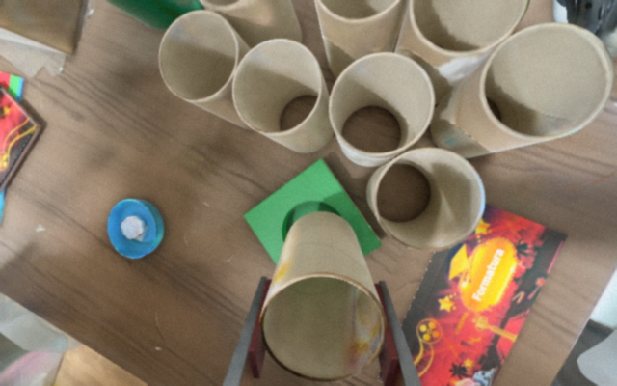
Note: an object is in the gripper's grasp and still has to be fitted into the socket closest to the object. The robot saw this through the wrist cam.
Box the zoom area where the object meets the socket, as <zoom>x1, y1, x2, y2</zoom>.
<zoom>170, 130, 410, 370</zoom>
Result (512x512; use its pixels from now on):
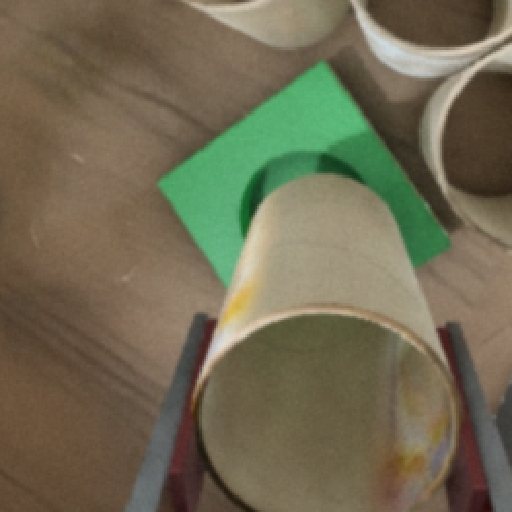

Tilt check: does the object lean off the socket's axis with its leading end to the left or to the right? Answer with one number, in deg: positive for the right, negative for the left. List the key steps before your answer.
Leading end at [323, 246]
50 mm back along its center line: [324, 315]
If it were straight, that would be at [300, 287]
The difference has a component of 22.9 px to the right
At about 3.2 px/mm, that's 22.9 / 3.2 = 7.2 mm
Its tail end leans asin(7.2 / 50) = 8° that way, so its leading end points to the left
=> -8

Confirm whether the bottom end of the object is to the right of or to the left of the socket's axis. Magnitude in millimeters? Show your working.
Leading end at [323, 246], socket at [306, 219]
Gap along the axis ≈ 21.3 mm
Pushed straight in, it lands at [330, 234]
Its miss has a component of 24.2 px to the right
Scale that way ≈ 2.23 px/mm
Offset = 24.2 / 2.23 = 10.9 mm
=> 10.9 mm right

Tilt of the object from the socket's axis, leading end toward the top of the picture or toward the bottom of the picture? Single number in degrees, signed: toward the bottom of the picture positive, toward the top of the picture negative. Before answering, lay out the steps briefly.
Leading end at [323, 246]
50 mm back along its center line: [324, 315]
If it were straight, that would be at [300, 287]
The difference has a component of 28.2 px toward the bottom of the picture
At about 3.2 px/mm, that's 28.2 / 3.2 = 8.8 mm
Its tail end leans asin(8.8 / 50) = 10° that way, so its leading end points toward the top of the picture
=> -10

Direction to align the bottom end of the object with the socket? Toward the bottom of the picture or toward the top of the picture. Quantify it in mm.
6.3 mm up

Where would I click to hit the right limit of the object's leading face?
[400, 245]

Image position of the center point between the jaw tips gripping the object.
[324, 350]

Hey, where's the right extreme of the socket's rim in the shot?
[376, 222]

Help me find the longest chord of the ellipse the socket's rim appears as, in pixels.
141

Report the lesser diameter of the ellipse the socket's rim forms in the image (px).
135

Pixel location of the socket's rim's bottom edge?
[305, 288]

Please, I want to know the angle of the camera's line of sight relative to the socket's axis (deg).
15

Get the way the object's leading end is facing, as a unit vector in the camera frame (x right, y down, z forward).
[0.05, -0.22, 0.98]

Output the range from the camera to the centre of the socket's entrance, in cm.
23.7 cm

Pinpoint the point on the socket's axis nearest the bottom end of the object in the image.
[296, 230]
